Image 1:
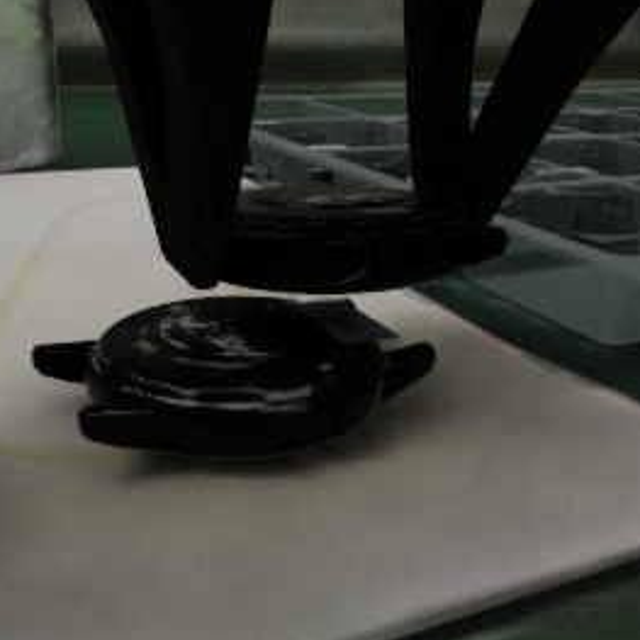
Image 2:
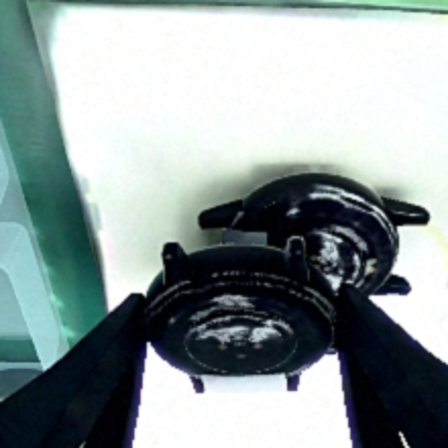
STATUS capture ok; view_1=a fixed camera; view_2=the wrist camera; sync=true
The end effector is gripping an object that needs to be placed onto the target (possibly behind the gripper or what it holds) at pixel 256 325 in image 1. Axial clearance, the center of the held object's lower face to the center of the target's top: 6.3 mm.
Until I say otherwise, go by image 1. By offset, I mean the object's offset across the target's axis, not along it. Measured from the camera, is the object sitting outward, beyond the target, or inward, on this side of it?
Outward
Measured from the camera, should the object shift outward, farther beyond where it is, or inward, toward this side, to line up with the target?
Inward
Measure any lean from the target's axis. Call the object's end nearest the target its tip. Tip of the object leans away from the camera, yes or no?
No
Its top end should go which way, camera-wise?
Toward the camera.
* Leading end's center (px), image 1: (329, 267)
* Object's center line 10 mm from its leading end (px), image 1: (328, 205)
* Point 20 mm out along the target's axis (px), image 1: (257, 196)
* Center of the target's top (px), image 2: (301, 267)
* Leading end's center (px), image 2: (240, 300)
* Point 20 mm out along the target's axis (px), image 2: (311, 336)
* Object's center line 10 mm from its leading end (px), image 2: (240, 338)
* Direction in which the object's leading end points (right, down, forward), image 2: [0.01, -0.63, 0.77]
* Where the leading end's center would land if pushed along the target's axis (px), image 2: (240, 281)
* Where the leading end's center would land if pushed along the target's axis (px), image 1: (328, 304)
